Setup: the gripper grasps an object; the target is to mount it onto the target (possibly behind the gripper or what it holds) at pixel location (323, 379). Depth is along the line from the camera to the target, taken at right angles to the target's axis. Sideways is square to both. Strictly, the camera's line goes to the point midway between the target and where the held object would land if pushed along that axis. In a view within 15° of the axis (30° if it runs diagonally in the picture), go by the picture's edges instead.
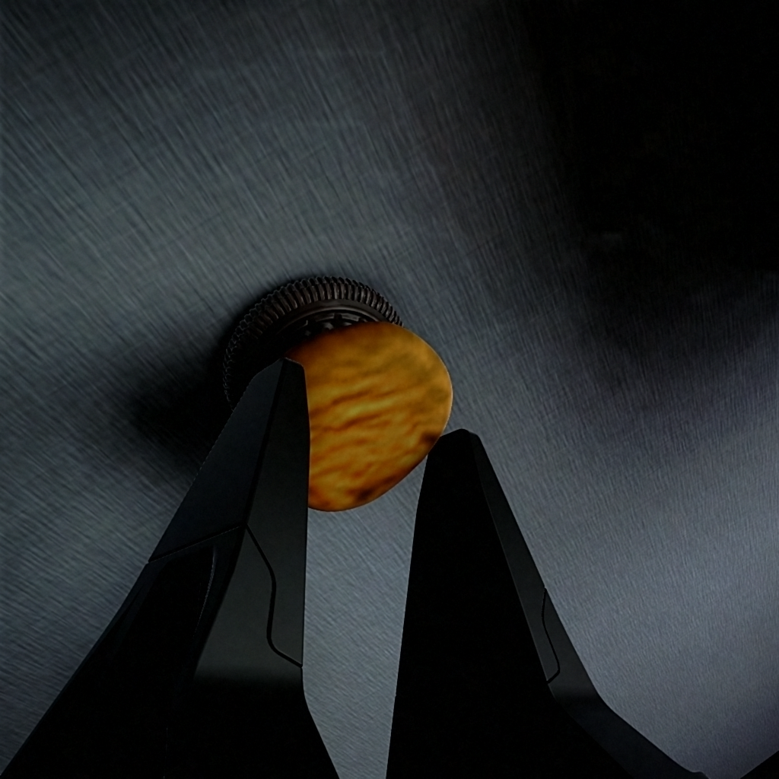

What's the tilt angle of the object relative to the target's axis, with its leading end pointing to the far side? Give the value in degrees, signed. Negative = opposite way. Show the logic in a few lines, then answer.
If it were straight, the object would be seen about 42° from end-on
It's seen about 41° from end-on
Its back end leans 42 - 41 = 1° to the near side, so its leading end points to the far side
Final answer: 1
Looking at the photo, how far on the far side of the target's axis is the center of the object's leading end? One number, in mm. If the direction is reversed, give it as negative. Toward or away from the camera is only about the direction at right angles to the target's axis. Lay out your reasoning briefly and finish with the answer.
Leading end at [346, 413], target at [323, 379]
Gap along the axis ≈ 17.1 mm
Pushed straight on, it lands at [319, 370]
Its miss has a component of 9.6 px to the near side
Scale that way ≈ 3.52 px/mm
Offset = 9.6 / 3.52 = 2.7 mm
Final answer: -2.7
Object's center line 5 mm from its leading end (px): [355, 426]
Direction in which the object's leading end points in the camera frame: [-0.42, -0.52, 0.75]
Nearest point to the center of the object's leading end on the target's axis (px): [350, 422]
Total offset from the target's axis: 2.7 mm
